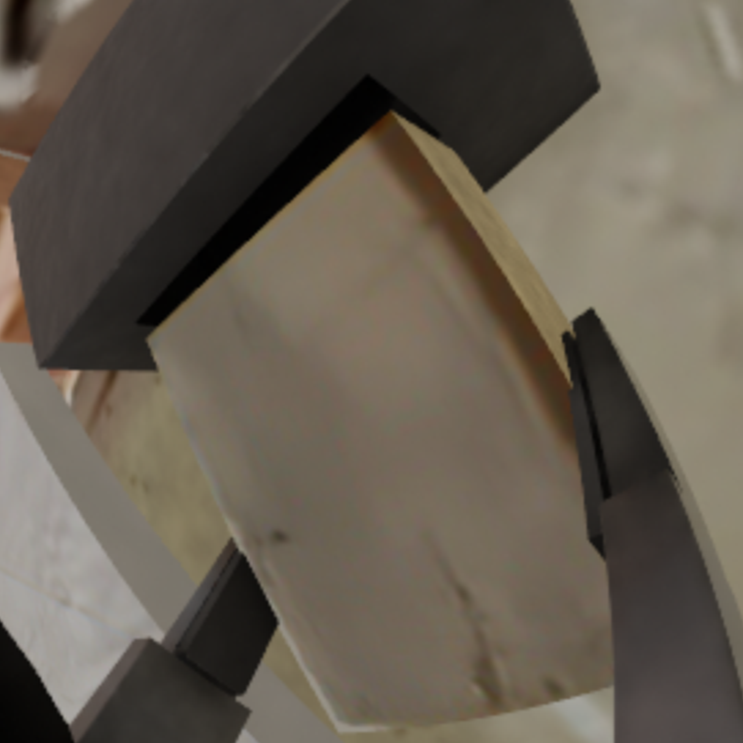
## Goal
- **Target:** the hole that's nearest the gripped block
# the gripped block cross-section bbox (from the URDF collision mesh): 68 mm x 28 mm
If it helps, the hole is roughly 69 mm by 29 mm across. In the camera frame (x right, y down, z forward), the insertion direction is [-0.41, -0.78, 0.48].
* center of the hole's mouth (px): (283, 230)
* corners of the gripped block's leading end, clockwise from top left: (146, 338), (390, 110), (454, 151), (235, 331)
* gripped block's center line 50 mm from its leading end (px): (419, 482)
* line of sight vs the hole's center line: 58 degrees
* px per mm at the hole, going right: 5.0
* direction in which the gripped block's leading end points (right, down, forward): [-0.43, -0.83, 0.36]
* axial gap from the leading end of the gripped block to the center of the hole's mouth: 4.4 mm
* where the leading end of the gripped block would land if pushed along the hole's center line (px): (284, 231)
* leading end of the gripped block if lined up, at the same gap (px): (292, 247)
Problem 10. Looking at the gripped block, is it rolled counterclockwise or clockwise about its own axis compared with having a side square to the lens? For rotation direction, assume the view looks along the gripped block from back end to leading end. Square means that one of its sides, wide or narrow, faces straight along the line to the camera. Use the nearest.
counterclockwise
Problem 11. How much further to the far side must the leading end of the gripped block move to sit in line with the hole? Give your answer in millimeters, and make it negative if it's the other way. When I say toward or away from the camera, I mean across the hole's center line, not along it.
-0.4
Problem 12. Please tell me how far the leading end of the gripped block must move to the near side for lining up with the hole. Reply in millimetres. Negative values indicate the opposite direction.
+0.4
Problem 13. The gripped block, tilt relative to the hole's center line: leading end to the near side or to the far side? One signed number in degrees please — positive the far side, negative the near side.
-7
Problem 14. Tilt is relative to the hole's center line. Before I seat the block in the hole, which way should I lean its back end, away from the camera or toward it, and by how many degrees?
Toward the camera, by 7 degrees.
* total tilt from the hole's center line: 7 degrees
